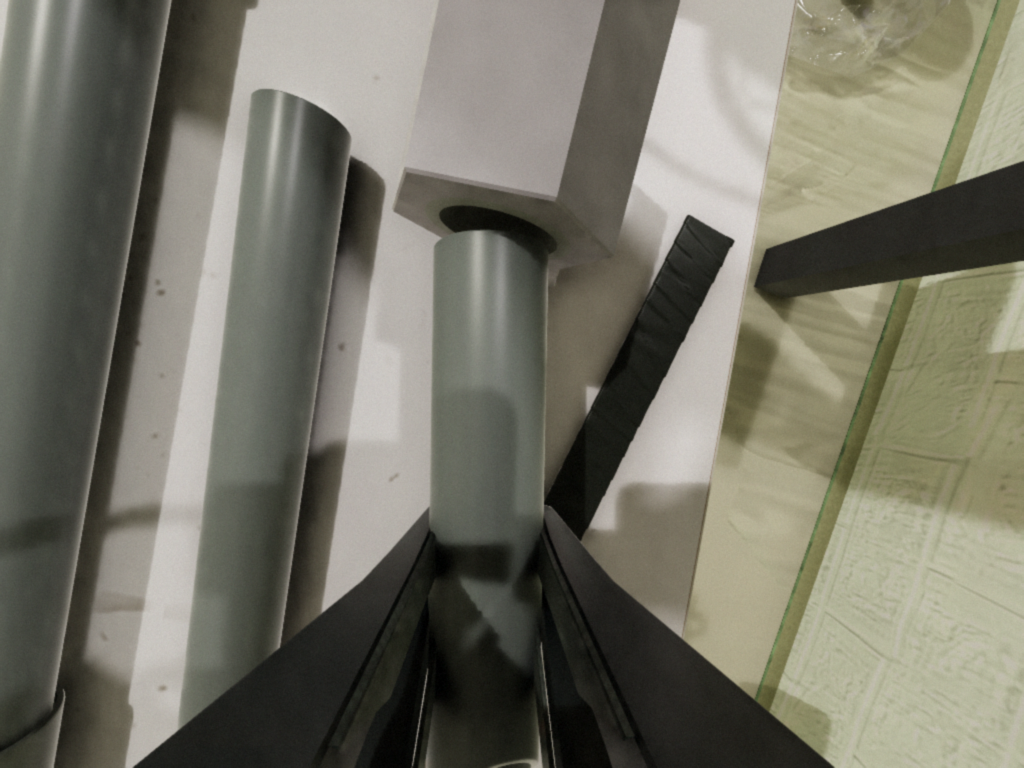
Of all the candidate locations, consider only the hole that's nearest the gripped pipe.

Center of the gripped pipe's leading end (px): (491, 252)
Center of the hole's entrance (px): (498, 233)
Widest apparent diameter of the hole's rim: 123 px
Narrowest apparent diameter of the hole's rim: 38 px
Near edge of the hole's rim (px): (504, 212)
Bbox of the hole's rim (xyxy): [439, 205, 557, 255]
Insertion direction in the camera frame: [0.24, -0.97, -0.09]
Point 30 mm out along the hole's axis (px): (469, 360)
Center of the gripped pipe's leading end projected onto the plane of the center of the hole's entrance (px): (495, 233)
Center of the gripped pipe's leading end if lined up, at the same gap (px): (494, 253)
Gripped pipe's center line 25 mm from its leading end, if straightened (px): (467, 357)

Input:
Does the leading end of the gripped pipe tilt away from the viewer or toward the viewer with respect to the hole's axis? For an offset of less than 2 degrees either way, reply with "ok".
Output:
Away

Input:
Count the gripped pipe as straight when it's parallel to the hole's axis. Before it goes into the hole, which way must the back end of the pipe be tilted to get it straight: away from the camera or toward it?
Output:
The back end must be tilted 6° away from the camera.

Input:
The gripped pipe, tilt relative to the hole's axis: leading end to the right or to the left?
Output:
Left

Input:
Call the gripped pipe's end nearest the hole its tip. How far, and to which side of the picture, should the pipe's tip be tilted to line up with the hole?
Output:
12° to the right
